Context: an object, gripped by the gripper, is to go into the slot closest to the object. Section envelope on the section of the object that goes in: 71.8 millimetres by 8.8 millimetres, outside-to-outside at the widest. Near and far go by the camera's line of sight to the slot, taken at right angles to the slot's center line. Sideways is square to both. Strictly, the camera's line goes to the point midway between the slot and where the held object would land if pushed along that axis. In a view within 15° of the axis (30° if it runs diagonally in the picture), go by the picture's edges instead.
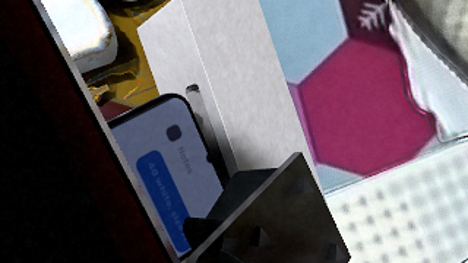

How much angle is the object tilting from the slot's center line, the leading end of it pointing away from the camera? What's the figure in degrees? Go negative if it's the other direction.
-15
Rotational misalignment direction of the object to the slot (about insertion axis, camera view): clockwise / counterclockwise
clockwise
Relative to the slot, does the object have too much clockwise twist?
Yes.
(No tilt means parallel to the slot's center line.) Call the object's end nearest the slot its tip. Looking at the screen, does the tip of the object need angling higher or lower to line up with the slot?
Lower
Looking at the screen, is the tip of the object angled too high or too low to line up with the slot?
Too high
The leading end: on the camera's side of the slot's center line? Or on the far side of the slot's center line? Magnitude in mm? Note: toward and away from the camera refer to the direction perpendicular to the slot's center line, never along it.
6 mm to the camera's side
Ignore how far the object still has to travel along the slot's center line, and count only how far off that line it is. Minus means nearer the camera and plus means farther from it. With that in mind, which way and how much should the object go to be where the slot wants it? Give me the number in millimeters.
+6 mm
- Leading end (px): (210, 155)
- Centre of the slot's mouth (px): (214, 156)
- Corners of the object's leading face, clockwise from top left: (181, 95), (188, 95), (238, 213), (230, 208)
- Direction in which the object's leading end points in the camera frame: [0.84, -0.43, 0.34]
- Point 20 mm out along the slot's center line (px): (183, 172)
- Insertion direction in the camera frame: [0.77, -0.29, 0.56]
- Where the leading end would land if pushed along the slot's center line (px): (219, 150)
